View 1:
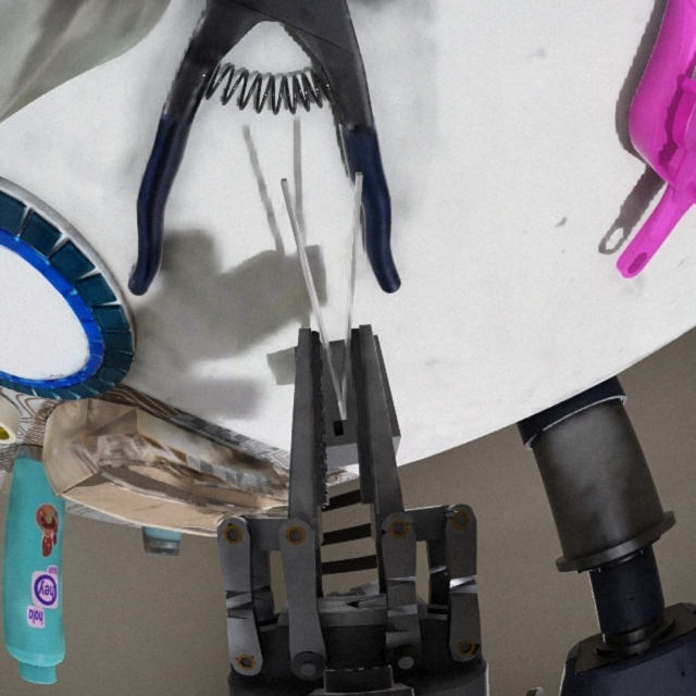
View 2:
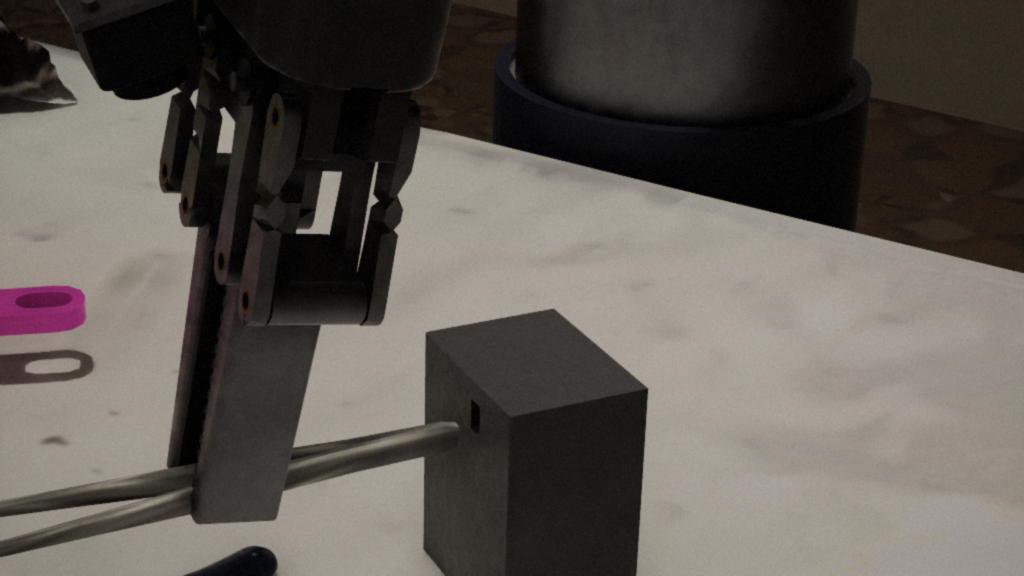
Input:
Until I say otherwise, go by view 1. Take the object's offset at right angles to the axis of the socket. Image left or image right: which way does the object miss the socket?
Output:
Image right
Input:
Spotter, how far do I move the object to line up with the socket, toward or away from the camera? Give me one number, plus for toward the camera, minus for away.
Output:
+6.1 mm
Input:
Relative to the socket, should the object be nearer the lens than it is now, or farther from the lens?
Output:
Nearer
